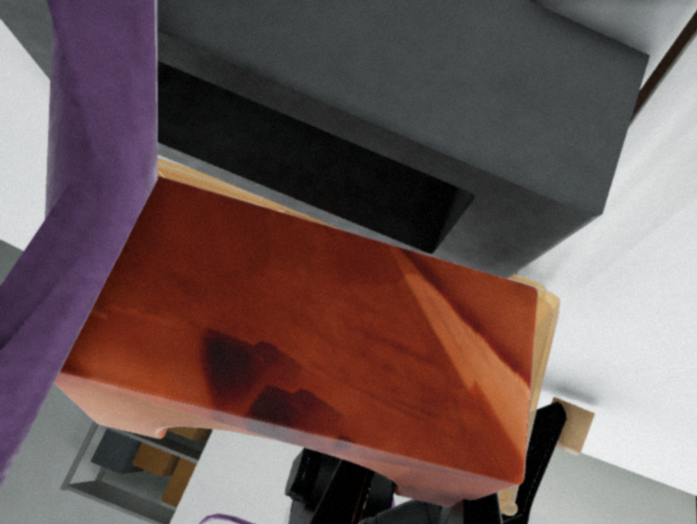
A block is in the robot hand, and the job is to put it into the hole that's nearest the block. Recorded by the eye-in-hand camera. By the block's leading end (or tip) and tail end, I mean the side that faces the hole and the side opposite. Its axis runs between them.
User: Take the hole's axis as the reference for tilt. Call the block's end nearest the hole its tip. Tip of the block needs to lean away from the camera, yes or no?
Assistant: No
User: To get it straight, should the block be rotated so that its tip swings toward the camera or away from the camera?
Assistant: Toward the camera
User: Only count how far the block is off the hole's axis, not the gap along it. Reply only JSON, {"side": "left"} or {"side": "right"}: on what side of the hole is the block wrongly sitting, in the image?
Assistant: {"side": "right"}
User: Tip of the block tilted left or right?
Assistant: Left
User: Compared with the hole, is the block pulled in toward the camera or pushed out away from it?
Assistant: Pushed out
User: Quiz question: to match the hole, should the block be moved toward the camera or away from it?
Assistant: Toward it
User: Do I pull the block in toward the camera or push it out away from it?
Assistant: Pull it in toward the camera, 1.4 mm.
